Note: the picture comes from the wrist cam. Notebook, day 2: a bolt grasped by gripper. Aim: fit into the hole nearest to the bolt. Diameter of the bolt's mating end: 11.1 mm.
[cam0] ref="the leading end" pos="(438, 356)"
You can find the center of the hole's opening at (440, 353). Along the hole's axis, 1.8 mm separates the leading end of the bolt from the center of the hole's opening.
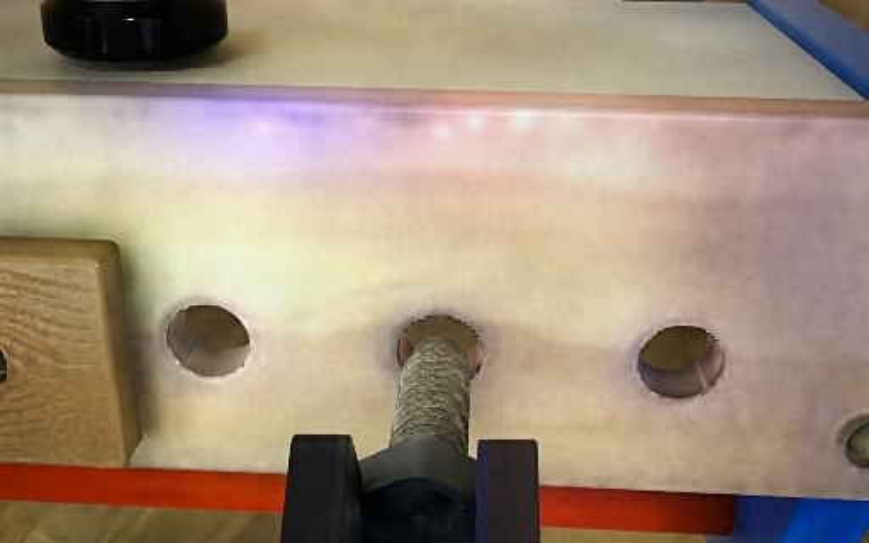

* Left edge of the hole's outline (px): (398, 348)
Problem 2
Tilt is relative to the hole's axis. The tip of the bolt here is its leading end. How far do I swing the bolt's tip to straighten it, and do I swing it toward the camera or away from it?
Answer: 2.2°, toward the camera
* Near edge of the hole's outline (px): (444, 316)
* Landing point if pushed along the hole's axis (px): (438, 351)
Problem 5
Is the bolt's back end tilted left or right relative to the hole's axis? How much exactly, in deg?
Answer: Right, 0.6°
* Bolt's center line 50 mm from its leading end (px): (420, 536)
